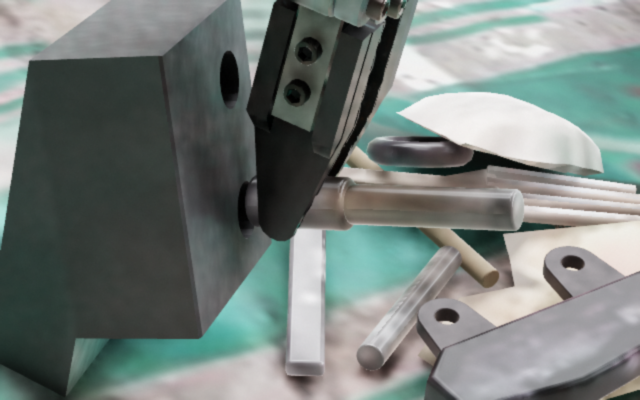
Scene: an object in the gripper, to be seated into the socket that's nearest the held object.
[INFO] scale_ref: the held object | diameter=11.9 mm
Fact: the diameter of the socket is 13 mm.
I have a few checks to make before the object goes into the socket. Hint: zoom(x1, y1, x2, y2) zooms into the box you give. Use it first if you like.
zoom(180, 60, 450, 330)
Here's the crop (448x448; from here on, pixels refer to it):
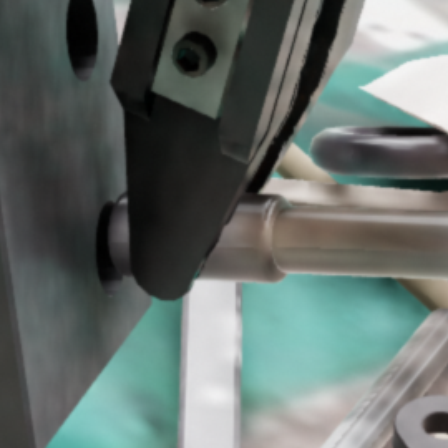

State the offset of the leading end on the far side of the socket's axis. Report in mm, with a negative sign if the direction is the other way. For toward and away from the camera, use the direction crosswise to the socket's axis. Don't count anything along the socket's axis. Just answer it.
-1

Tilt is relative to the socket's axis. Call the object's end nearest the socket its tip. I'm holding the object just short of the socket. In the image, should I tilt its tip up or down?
Down

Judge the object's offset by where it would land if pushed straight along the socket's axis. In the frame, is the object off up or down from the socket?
up

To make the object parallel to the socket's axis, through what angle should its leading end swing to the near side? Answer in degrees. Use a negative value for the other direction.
7

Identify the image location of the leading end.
(124, 232)

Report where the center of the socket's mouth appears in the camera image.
(110, 248)

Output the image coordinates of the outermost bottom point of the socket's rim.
(111, 297)

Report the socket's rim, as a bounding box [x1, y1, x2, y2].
[95, 201, 125, 295]

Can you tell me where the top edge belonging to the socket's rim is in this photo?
(110, 200)

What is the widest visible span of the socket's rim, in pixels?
95

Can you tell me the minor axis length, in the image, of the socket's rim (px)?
30

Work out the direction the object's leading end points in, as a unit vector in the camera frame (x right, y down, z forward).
[-0.92, -0.04, 0.39]

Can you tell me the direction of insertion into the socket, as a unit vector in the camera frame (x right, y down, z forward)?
[-0.96, 0.02, 0.28]

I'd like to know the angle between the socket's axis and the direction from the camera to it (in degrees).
72

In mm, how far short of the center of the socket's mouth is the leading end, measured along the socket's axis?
2 mm

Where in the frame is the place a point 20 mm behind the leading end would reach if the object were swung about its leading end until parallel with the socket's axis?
(266, 230)

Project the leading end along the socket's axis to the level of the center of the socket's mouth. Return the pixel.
(108, 233)
